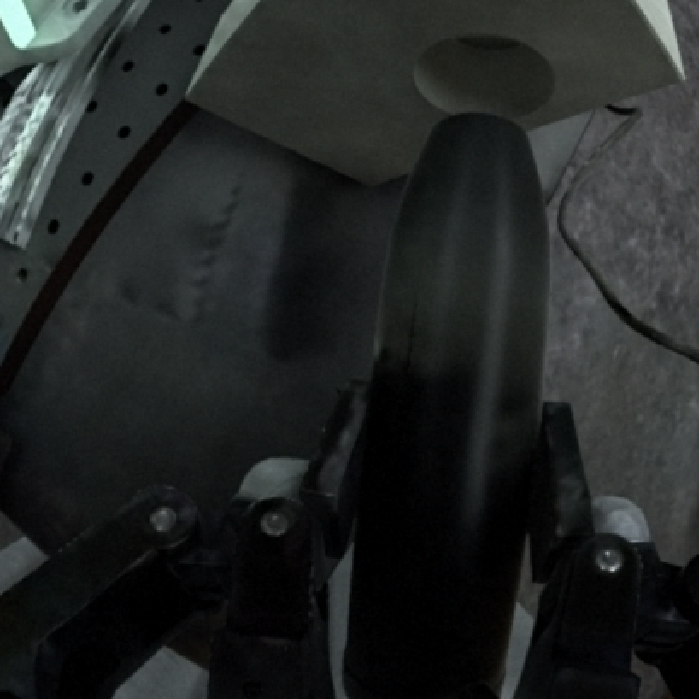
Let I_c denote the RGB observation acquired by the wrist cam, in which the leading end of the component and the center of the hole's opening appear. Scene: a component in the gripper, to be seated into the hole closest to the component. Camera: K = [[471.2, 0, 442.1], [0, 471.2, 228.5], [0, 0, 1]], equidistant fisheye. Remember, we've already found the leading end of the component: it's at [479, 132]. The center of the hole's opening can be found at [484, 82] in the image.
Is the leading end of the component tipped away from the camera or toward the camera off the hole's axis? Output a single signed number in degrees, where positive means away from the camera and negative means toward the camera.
-4
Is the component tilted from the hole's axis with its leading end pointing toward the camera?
yes
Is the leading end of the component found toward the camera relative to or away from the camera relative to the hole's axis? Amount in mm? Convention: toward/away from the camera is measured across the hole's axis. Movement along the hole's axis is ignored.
away, 0.1 mm
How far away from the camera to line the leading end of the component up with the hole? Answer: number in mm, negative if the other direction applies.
-0.1
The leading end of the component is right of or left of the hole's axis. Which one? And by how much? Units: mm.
left, 0.1 mm
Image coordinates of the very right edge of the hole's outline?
[554, 89]
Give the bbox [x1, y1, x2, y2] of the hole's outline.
[413, 33, 554, 120]
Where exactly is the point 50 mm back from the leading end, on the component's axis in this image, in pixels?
[462, 331]
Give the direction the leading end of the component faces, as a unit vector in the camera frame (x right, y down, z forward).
[0.10, -0.96, 0.26]
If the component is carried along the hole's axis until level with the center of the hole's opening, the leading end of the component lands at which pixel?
[483, 82]
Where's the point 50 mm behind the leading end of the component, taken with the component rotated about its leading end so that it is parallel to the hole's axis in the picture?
[459, 329]
